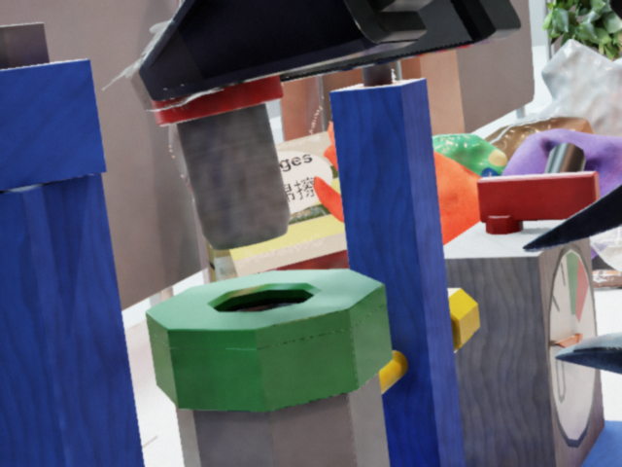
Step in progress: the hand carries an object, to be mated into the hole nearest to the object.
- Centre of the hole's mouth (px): [263, 298]
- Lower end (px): [250, 241]
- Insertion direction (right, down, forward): [0.12, 0.98, 0.17]
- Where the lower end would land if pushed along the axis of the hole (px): [257, 297]
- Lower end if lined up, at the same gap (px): [256, 241]

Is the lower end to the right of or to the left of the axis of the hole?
Left

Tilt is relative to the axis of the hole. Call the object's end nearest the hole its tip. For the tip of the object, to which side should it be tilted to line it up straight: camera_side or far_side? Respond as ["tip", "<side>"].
["tip", "far_side"]

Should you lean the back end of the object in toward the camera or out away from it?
toward

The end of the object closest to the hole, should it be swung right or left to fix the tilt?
It should be swung left.

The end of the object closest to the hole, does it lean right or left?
It leans right.
